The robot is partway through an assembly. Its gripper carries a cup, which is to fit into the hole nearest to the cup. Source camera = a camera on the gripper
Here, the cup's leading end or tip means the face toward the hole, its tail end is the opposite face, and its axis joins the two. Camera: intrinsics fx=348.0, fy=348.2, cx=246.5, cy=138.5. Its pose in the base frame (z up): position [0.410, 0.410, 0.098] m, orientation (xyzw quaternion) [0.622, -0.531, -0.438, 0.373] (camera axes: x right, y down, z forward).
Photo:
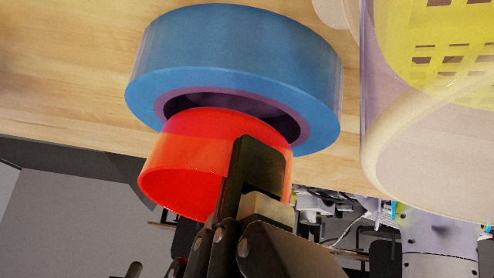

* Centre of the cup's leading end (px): [229, 141]
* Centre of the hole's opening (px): [231, 125]
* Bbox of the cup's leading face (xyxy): [170, 104, 290, 170]
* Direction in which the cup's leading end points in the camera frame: [0.20, -0.84, 0.50]
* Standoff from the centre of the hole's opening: 8.2 mm
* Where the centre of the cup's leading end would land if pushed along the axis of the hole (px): [231, 127]
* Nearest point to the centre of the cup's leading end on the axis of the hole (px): [229, 140]

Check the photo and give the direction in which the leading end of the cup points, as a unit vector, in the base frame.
[-0.18, -0.07, -0.98]

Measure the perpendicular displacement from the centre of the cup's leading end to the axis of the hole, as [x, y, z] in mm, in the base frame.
[3.0, 0.2, 0.0]

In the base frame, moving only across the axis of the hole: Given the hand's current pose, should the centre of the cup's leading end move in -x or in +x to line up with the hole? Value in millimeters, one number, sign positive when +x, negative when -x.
3.0

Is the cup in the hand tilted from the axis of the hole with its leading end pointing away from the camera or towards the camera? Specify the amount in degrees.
Away, 10.1°

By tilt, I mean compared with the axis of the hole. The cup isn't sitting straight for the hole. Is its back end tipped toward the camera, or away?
Toward

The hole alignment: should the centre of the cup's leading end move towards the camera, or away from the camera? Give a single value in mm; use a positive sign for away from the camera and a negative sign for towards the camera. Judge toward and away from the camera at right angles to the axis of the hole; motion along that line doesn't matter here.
-3.0
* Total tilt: 11.0°
